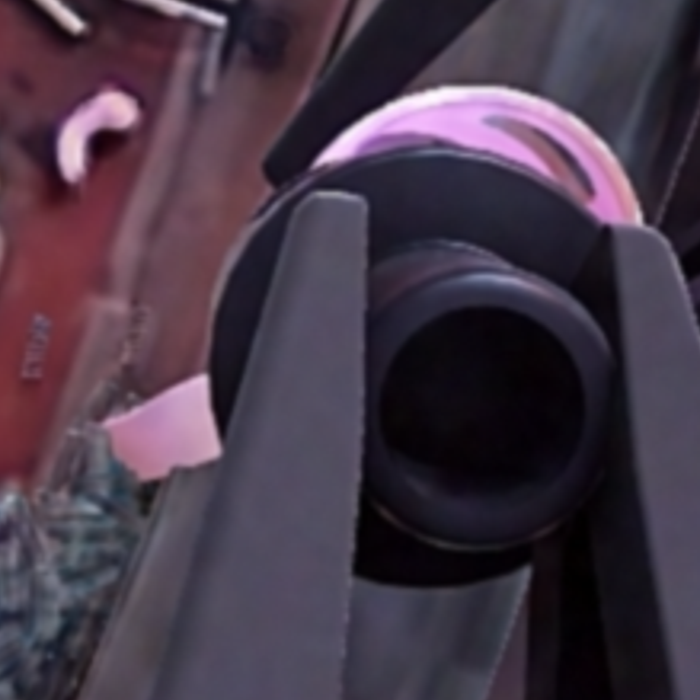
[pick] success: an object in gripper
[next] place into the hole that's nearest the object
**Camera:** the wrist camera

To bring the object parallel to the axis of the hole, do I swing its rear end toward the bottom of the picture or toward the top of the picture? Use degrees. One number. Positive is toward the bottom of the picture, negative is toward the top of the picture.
-1

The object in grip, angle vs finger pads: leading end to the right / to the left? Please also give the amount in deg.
0°

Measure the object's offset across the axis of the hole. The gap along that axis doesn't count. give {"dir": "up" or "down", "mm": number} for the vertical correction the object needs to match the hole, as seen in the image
{"dir": "up", "mm": 5}

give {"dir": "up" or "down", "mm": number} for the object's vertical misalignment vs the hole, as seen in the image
{"dir": "down", "mm": 5}

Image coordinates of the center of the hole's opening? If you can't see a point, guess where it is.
(472, 265)

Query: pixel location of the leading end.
(389, 331)

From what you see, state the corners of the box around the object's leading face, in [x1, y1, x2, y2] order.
[209, 152, 565, 508]

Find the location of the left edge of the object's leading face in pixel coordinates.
(207, 332)

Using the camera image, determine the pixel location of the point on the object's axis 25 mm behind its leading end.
(424, 360)

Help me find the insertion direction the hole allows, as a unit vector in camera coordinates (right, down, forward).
[-0.15, -0.02, 0.99]

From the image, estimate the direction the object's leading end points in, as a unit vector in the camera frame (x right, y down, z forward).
[-0.14, -0.04, 0.99]

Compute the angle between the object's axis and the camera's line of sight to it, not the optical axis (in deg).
7°

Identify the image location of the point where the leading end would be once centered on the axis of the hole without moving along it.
(504, 271)

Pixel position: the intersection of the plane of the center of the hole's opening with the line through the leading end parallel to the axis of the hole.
(370, 318)

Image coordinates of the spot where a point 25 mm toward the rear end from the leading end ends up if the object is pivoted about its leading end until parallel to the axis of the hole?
(425, 353)
